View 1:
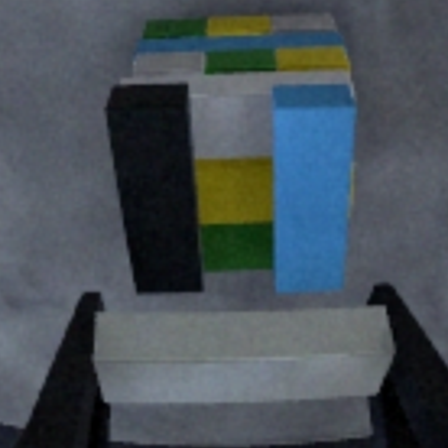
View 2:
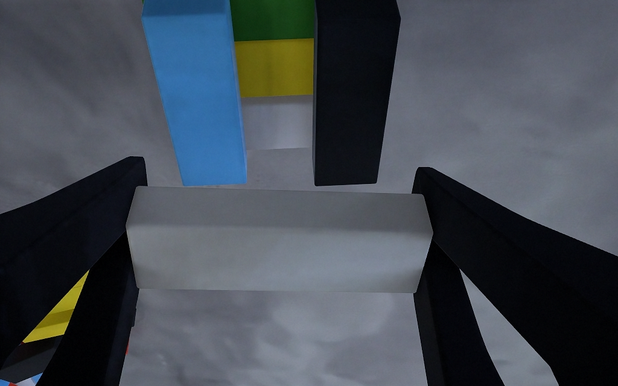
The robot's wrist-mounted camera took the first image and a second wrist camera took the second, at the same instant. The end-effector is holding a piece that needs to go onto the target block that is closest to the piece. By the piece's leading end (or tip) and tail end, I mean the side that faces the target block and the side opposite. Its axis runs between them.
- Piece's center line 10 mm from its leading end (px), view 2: [280, 261]
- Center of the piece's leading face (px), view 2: [280, 221]
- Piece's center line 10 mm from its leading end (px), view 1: [244, 382]
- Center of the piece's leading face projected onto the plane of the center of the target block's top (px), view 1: [236, 196]
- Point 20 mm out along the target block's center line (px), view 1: [237, 255]
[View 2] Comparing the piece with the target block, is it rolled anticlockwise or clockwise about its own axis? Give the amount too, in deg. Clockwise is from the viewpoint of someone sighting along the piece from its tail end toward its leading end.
Clockwise, 4°
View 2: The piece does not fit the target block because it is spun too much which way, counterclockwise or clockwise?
clockwise
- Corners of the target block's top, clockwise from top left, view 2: [233, 41], [314, 39], [313, 96], [239, 98]
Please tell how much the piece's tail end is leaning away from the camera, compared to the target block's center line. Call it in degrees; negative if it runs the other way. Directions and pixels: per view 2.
-10
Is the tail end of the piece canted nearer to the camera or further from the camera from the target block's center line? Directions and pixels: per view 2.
Nearer
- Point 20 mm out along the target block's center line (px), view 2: [278, 133]
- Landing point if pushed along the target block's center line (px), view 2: [274, 71]
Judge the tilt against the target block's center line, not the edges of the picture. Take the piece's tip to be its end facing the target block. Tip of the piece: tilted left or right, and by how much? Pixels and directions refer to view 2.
Right by 2°
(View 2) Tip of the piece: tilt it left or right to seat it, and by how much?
Left by 2°
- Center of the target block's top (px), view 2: [275, 70]
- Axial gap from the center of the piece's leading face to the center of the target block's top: 42 mm
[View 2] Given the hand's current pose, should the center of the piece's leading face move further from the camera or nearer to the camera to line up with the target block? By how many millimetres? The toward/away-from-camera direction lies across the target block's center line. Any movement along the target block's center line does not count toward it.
0 mm
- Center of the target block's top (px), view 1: [235, 197]
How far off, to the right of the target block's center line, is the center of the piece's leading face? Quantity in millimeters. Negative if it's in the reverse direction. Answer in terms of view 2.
0
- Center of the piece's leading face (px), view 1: [241, 334]
